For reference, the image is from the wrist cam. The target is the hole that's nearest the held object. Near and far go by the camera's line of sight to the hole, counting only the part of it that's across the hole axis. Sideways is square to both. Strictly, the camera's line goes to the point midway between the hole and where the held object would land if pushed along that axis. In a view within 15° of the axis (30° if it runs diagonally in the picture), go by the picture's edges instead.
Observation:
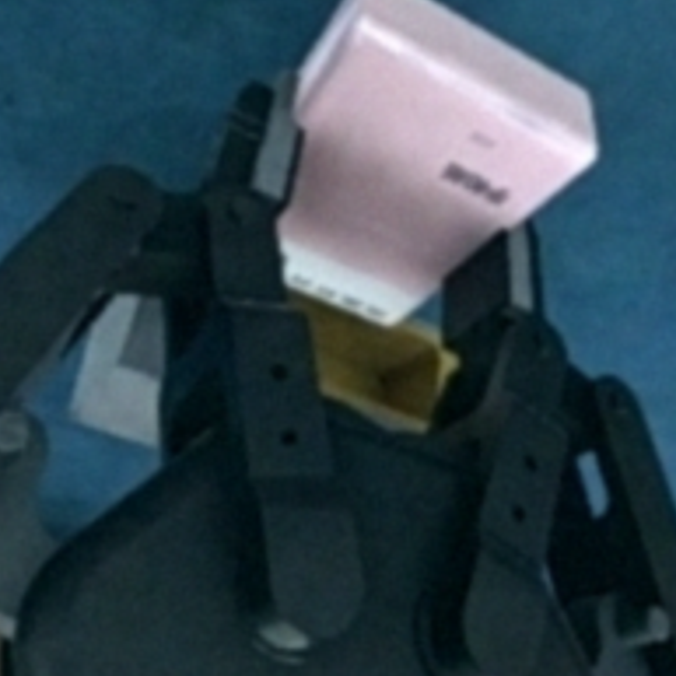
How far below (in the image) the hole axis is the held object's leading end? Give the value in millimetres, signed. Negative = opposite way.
-24.7

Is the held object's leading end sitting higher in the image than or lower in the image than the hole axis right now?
higher

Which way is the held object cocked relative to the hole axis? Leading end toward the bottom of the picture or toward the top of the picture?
down

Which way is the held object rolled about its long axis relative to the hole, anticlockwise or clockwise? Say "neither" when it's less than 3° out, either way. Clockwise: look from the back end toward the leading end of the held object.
neither

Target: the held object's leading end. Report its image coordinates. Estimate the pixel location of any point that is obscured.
(308, 263)

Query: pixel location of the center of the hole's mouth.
(354, 349)

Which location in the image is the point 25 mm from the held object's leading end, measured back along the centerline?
(356, 207)

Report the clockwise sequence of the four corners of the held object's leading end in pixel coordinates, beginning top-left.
(225, 194), (395, 269), (390, 331), (206, 255)

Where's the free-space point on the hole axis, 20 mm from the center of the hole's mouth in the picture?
(401, 319)

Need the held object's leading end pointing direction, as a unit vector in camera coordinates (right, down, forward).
[-0.49, 0.52, 0.70]

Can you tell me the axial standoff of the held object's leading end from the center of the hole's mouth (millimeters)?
3.5

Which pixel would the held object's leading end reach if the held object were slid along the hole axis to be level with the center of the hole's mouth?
(301, 269)

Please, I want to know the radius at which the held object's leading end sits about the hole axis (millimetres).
24.8
